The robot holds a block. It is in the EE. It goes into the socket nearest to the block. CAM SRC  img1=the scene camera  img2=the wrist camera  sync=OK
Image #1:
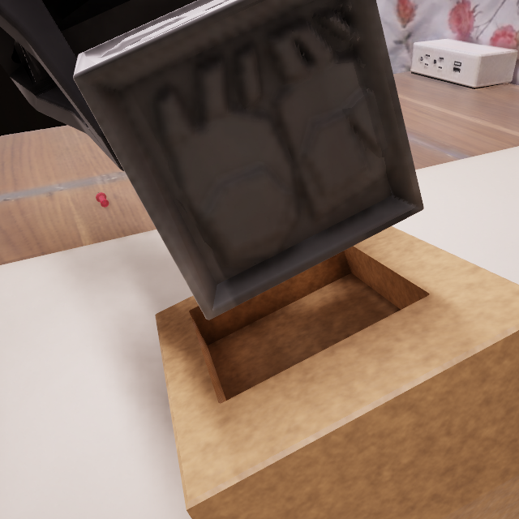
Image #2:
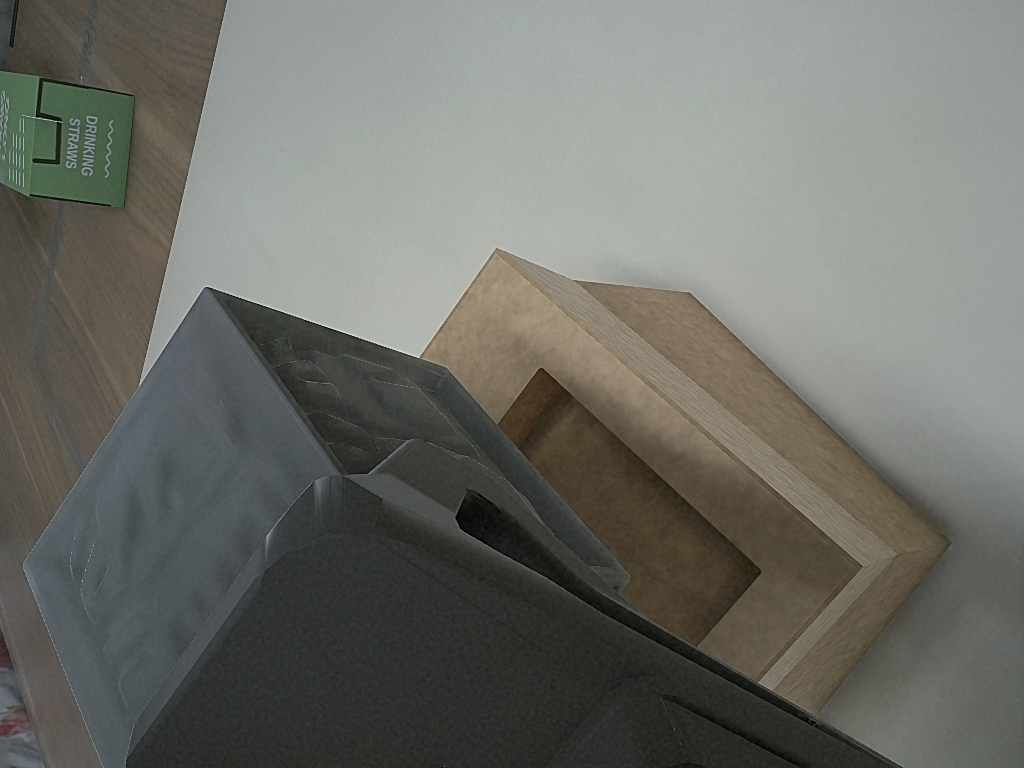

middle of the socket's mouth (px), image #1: (290, 303)
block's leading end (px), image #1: (278, 222)
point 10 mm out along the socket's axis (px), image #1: (278, 274)
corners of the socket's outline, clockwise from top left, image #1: (188, 310), (338, 236), (430, 294), (219, 404)
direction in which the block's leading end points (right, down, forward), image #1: [0.35, 0.79, 0.50]
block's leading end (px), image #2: (438, 578)
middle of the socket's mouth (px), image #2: (552, 575)
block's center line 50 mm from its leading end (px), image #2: (199, 563)
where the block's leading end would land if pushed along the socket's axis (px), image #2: (514, 567)
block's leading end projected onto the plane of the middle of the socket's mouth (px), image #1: (312, 305)

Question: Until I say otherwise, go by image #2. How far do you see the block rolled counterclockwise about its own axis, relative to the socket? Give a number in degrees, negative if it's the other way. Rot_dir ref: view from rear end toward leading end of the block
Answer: -0.6

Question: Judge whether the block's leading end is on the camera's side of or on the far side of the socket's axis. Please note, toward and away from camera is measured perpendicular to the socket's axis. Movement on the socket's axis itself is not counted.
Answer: far side

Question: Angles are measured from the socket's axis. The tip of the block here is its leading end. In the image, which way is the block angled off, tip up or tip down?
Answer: Tip down

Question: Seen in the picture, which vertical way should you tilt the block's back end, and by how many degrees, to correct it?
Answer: Down, 7.1°
